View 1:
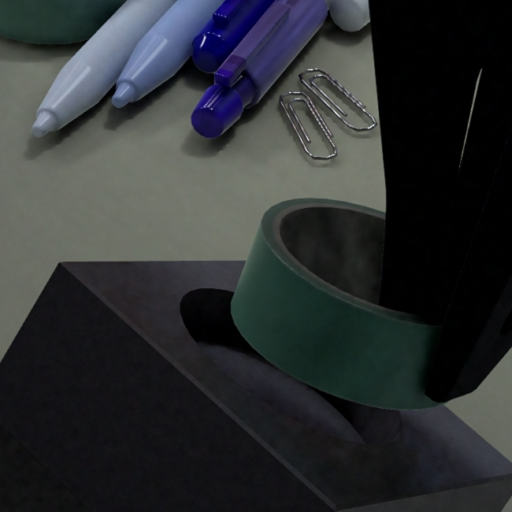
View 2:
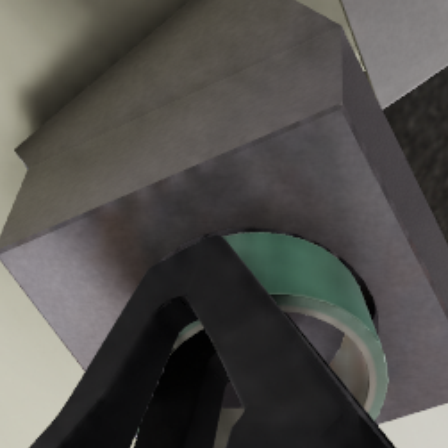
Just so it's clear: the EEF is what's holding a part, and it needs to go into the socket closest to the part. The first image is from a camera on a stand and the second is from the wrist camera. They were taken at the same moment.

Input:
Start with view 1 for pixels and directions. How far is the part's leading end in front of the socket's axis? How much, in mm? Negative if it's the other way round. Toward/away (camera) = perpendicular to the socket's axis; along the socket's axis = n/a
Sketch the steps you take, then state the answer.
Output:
View 1: leading end at (346, 342), socket at (292, 364)
View 2: leading end at (244, 332), socket at (254, 330)
Let g be the gap along the axis, d the offset away from view 1's camera, and s the offset to the right in view 1
s ≈ 6.0 mm
In view 1 it looks 8.3 mm out along the axis: 0.94 g + 0.34 d = 8.3
In view 2 it looks -1.7 mm across the axis (right is positive): -0.57 d - 0.82 s = -1.7
Solving: g = 10.9 mm, d = -5.6 mm
So: 5.6
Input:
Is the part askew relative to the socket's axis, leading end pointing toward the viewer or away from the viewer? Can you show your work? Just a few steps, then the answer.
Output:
If it were straight, the part would be seen about 71° from end-on
It's seen about 65° from end-on
Its rear end leans 71 - 65 = 6° toward the viewer, so its leading end points away from the viewer
So: away
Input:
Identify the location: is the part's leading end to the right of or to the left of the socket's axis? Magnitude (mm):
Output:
right, 6.0 mm
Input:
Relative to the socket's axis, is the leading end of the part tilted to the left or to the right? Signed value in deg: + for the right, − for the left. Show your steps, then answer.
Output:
Leading end at (346, 342)
10 mm back along its center line: (365, 293)
If it were straight, that would be at (375, 296)
The difference has a component of 10.0 px to the left
At about 5.75 px/mm, that's 10.0 / 5.75 = 1.7 mm
Its rear end leans asin(1.7 / 10) = 10° that way, so its leading end points to the right
So: 10
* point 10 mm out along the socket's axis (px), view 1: (320, 319)
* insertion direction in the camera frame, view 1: [-0.51, 0.82, 0.27]
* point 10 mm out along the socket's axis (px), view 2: (251, 364)
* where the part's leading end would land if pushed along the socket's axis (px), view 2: (248, 295)
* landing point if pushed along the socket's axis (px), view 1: (315, 391)
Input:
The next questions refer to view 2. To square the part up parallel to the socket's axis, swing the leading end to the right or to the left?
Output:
right
